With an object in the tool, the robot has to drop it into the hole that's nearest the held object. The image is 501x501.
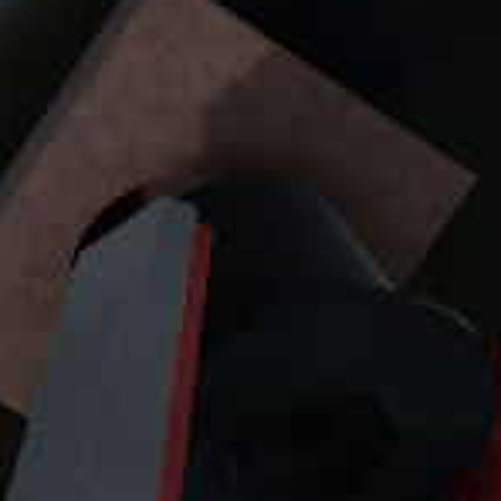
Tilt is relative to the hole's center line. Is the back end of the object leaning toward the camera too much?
No
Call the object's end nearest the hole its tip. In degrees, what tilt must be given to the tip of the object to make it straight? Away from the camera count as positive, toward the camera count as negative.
+15°
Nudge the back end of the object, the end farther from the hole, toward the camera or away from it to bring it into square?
Toward the camera
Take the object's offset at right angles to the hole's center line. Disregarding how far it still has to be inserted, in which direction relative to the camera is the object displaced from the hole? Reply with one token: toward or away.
toward
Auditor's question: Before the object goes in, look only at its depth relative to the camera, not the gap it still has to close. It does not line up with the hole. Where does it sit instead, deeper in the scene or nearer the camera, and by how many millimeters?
Nearer the camera, 3.9 mm
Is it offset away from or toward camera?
Toward
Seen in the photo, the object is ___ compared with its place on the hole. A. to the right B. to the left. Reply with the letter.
A
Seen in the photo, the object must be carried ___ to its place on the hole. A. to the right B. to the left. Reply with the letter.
B
